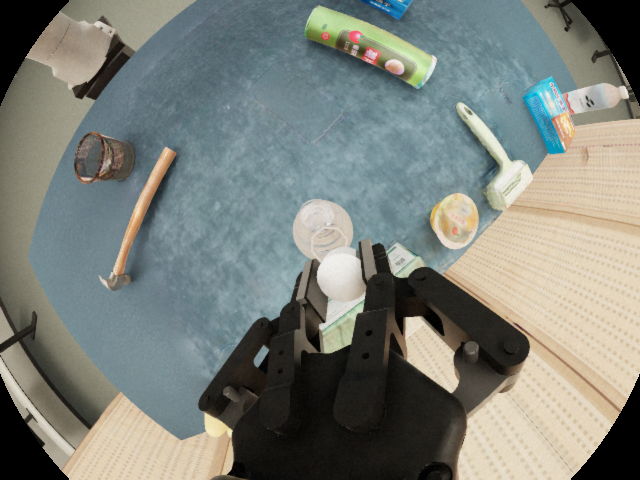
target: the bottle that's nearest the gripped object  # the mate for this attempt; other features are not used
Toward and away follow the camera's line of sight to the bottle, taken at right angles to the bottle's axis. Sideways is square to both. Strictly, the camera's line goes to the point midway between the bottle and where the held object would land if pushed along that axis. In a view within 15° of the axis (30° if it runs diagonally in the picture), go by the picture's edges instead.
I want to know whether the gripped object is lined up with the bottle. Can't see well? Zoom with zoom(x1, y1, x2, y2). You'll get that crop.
zoom(280, 190, 420, 330)
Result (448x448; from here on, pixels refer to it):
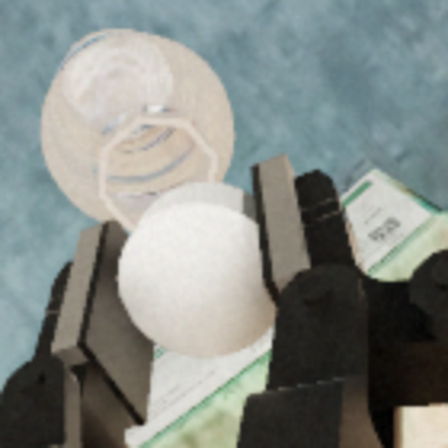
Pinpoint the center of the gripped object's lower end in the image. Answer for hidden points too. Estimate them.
(209, 257)
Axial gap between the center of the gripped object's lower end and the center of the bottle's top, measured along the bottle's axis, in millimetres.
Hard to tell from nearly end-on: probably 0 to 13 mm. A side view would settle it.
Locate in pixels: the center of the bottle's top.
(157, 176)
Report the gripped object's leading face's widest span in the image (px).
155
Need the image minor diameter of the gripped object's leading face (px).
143
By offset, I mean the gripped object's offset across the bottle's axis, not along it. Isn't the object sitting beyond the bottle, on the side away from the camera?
Yes
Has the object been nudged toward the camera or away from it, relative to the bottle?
Away from it
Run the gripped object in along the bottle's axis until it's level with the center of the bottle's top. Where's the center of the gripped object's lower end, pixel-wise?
(203, 244)
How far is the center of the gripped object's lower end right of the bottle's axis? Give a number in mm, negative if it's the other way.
+2.2
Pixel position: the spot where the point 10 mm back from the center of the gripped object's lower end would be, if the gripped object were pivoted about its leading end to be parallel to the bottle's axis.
(217, 274)
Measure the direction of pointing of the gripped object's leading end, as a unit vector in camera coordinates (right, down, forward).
[0.22, -0.25, 0.94]
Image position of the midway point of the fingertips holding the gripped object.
(202, 247)
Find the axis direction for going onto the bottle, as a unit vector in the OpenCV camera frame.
[-0.05, -0.19, 0.98]
